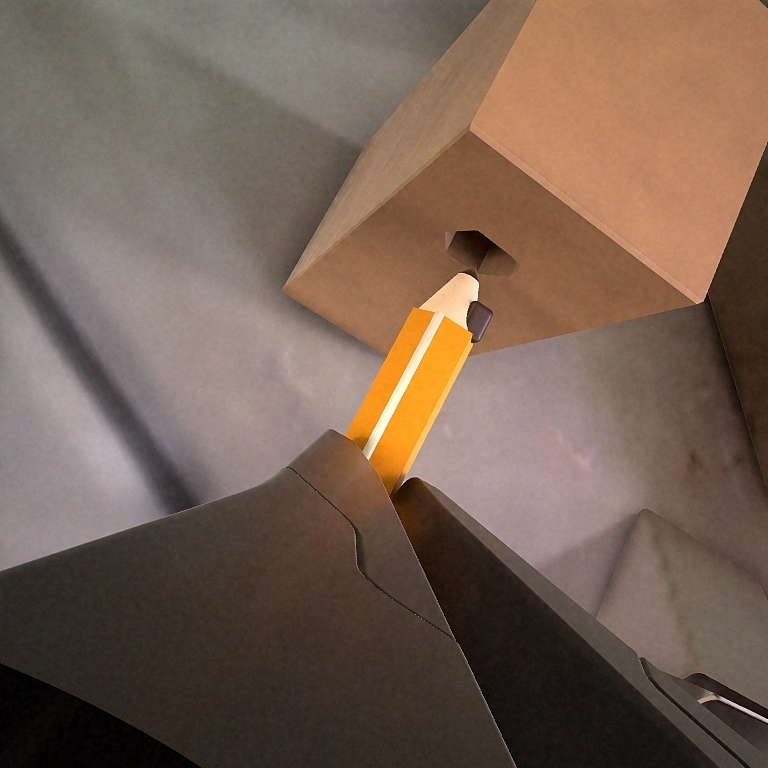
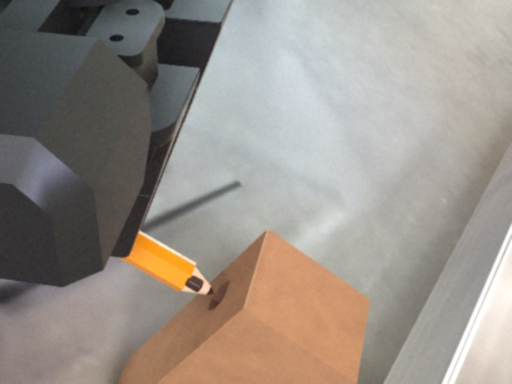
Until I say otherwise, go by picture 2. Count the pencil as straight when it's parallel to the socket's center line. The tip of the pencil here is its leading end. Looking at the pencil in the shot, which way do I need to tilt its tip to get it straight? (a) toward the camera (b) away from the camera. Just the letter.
b

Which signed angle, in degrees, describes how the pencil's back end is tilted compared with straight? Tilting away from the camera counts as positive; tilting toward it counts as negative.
+3°

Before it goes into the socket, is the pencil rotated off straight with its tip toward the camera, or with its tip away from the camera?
It's rotated with its tip toward the camera.

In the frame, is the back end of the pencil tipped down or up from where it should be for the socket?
down

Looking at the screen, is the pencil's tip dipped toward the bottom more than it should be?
No

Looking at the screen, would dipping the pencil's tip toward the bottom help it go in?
Yes
